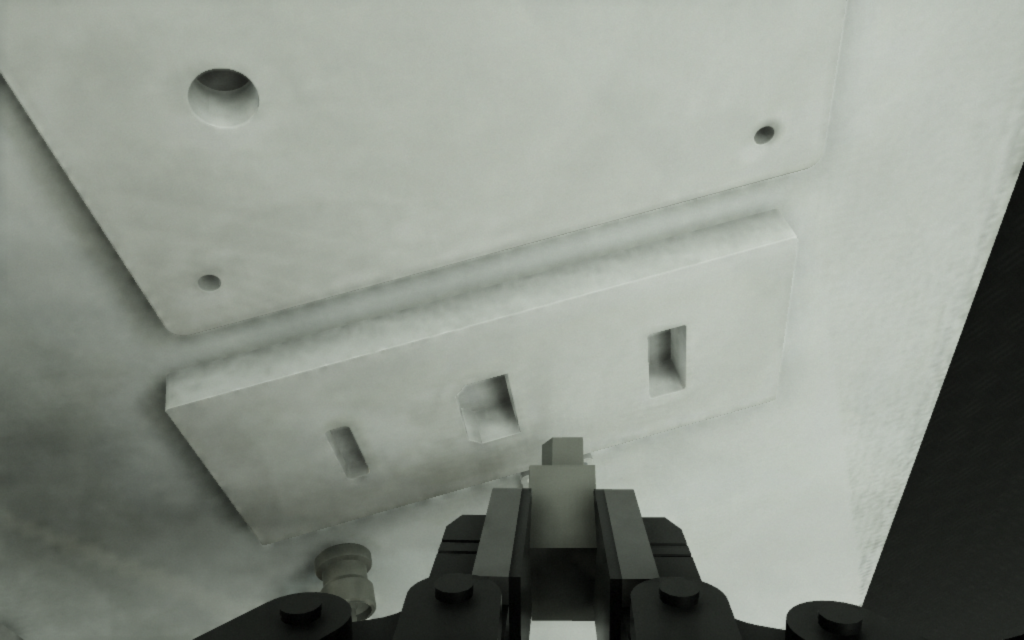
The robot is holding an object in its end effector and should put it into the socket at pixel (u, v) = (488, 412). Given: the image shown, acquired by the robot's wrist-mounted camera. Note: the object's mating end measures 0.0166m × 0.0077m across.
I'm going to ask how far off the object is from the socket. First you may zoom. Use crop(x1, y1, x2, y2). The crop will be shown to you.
crop(360, 280, 720, 640)
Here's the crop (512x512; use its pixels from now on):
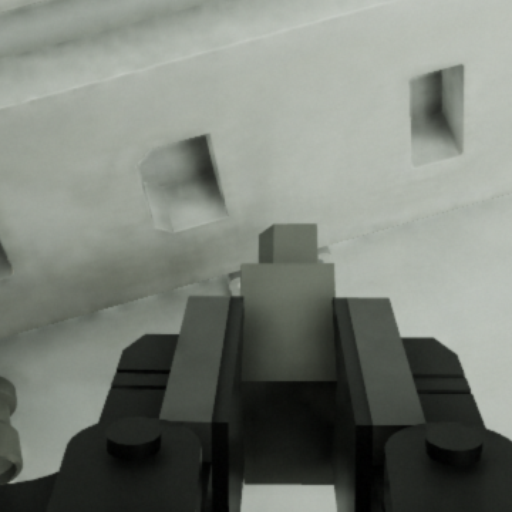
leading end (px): (288, 266)
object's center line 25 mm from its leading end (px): (289, 423)
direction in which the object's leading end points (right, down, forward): [0.04, -0.63, 0.77]
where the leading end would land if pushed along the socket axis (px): (263, 190)
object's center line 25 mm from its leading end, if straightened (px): (344, 432)
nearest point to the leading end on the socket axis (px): (204, 265)
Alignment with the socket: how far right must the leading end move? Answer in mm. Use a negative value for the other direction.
-11
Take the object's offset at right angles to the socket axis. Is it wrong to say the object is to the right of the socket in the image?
No
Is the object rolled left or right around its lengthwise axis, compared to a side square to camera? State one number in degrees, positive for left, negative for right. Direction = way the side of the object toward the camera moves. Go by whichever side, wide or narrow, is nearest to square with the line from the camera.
1
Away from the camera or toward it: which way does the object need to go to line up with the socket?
toward
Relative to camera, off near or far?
Far
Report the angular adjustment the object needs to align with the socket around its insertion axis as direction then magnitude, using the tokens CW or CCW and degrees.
CCW 6
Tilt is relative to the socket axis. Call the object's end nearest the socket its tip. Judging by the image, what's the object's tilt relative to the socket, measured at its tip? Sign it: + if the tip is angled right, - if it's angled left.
14°
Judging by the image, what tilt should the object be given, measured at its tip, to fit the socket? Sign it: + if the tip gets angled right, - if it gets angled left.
-14°
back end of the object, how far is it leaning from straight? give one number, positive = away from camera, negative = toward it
-11°
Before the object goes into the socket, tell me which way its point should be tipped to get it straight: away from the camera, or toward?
Toward
